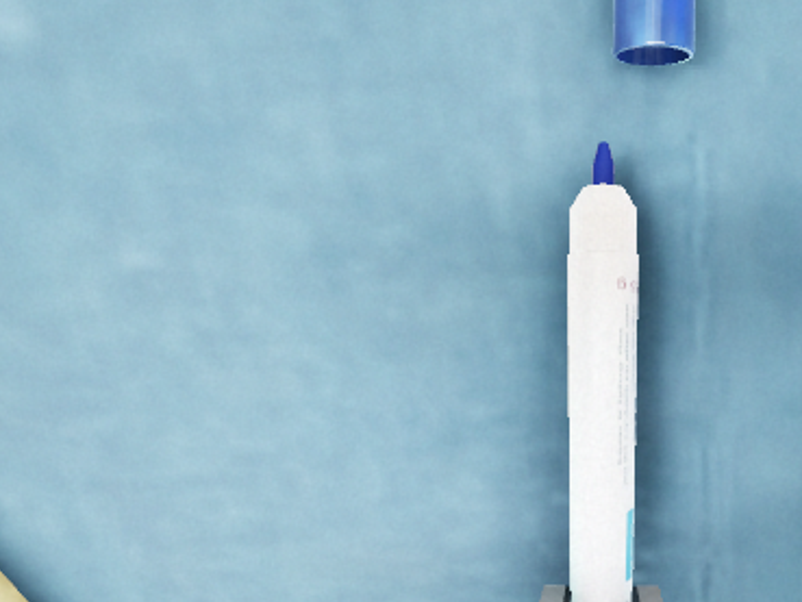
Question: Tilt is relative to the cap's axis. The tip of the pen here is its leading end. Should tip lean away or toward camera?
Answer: toward

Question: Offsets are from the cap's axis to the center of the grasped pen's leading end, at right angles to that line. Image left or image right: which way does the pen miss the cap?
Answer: Image left

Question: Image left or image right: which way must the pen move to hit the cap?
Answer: Image right

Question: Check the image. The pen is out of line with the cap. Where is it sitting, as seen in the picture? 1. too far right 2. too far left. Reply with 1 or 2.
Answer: 2
